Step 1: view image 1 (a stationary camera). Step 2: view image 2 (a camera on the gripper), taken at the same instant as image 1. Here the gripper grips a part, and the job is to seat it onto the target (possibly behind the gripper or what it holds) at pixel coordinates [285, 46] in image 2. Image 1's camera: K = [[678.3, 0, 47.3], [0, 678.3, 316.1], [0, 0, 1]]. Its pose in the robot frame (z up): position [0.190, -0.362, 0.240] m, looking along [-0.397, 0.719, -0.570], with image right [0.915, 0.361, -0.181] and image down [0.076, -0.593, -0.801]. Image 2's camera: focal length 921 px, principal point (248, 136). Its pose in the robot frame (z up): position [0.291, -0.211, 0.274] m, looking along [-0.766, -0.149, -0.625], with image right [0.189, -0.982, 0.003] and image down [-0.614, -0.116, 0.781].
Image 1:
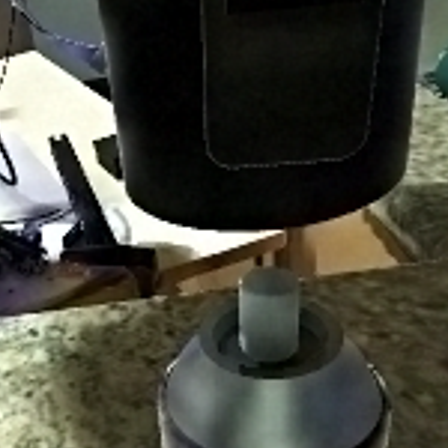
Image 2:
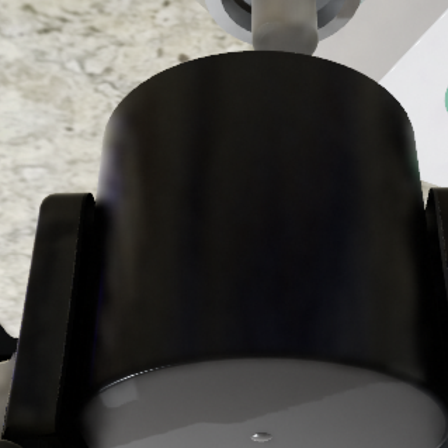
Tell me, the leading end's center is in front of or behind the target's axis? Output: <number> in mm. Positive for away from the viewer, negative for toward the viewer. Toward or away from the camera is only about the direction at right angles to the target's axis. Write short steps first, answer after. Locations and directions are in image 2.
Image 2: leading end at (258, 155), target at (285, 46)
Image 1: leading end at (257, 166), target at (269, 279)
Let g be the gap along the axis, d the offset away from image 2's camera, and s the offset to the right in image 2
s ≈ -5.0 mm
In image 2 it looks 17.7 mm out along the axis: 0.72 g + 0.7 d + 0.01 s = 17.7
In image 1 it looks -2.3 mm across the axis (right is positive): -0.99 d + 0.11 s = -2.3
Solving: g = 22.9 mm, d = 1.8 mm
So: 1.8
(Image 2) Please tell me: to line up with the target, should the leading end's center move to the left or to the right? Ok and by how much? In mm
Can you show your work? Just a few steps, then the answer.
Leading end at (258, 155), target at (285, 46)
Gap along the axis ≈ 23.0 mm
Pushed straight on, it lands at (257, 54)
Its miss has a component of 28.0 px to the left
Scale that way ≈ 5.55 px/mm
Offset = 28.0 / 5.55 = 5.0 mm
So: 5.0 mm right
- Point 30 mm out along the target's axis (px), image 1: (270, 141)
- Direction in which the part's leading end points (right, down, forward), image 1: [0.19, 0.80, 0.56]
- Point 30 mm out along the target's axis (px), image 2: (290, 182)
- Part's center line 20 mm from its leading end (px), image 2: (259, 261)
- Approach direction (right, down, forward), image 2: [0.00, -0.78, 0.62]
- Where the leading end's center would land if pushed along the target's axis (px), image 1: (257, 267)
